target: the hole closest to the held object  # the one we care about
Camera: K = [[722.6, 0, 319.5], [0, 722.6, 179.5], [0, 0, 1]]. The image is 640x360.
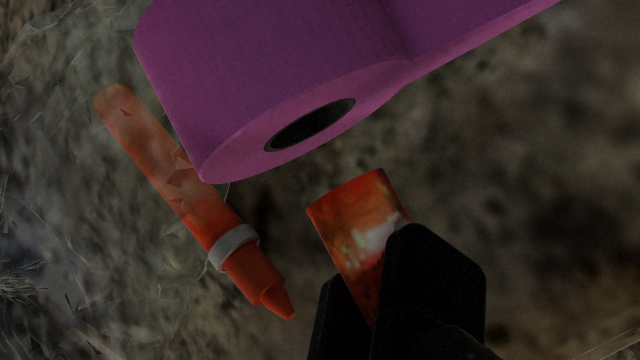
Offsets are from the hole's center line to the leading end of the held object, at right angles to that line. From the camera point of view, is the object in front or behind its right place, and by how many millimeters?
In front, 2.5 mm
